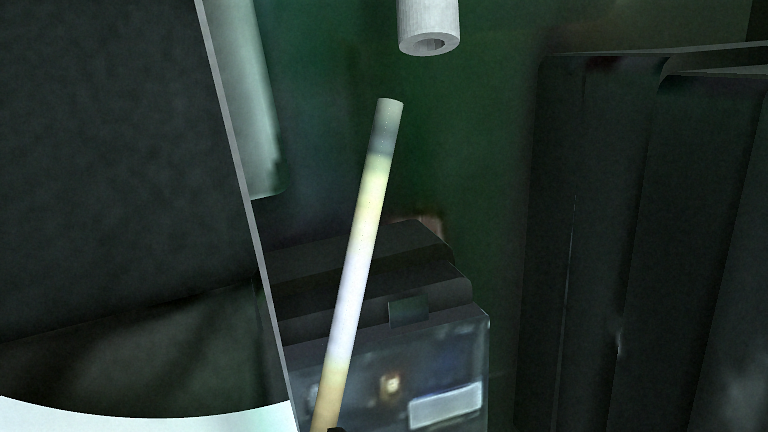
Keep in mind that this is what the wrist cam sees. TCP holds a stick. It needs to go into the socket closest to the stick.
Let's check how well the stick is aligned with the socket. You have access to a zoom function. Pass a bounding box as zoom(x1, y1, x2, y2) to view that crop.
zoom(250, 0, 560, 310)
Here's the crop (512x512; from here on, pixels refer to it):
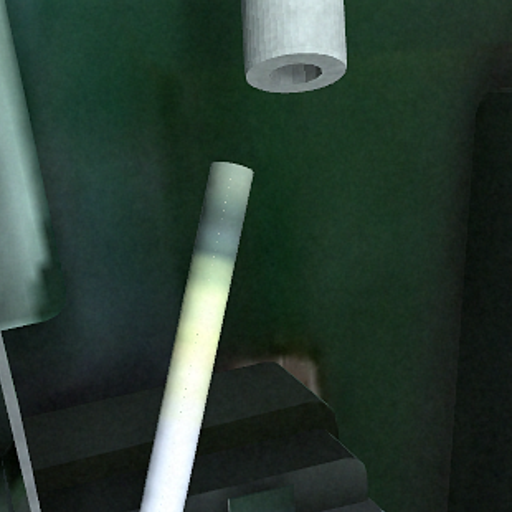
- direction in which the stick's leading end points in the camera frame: [0.20, -0.98, -0.03]
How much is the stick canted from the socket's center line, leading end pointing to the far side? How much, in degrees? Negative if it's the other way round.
-2
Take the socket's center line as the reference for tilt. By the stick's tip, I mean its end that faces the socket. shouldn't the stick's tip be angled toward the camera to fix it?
no
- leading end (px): [232, 167]
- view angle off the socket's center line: 69°
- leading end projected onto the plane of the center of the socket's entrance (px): [228, 89]
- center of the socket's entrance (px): [295, 74]
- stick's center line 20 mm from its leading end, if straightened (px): [241, 347]
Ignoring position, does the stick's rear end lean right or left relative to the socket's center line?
left
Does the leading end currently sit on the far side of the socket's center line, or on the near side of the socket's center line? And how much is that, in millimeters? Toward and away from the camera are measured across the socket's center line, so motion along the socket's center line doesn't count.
2.9 mm to the far side
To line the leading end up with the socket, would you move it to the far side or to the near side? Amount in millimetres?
2.9 mm to the near side
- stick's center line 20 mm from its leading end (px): [195, 344]
